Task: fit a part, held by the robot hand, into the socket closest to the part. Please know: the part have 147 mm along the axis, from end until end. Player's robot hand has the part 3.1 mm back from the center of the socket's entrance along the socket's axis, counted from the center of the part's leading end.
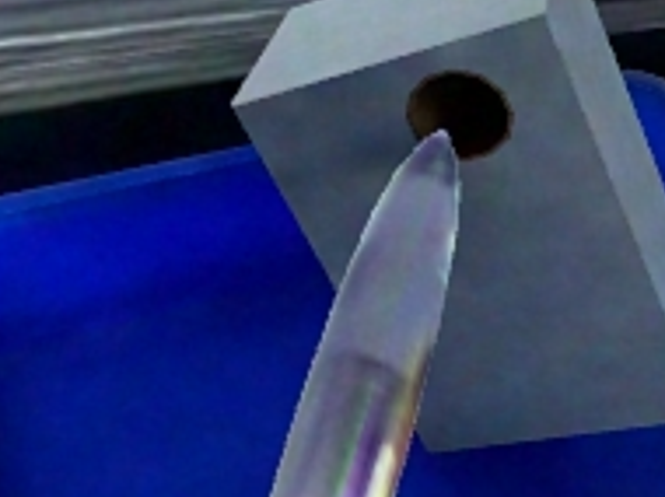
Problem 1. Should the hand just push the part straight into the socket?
Not yet. Move the part 1.9 mm to the right and 2.6 mm nearer to the camera. Then slide it straight in.
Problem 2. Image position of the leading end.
(442, 135)
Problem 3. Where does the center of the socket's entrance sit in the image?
(459, 116)
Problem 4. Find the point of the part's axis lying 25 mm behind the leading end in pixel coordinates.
(415, 223)
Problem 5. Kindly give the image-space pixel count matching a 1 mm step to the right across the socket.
5.9
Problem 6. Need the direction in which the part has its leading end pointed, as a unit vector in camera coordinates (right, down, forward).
[0.24, -0.49, 0.84]
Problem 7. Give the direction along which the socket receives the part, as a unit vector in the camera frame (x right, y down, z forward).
[0.24, -0.51, 0.83]
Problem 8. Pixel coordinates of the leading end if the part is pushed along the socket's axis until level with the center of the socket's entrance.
(444, 125)
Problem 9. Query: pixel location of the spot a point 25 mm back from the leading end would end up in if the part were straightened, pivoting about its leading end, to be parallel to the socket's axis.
(415, 225)
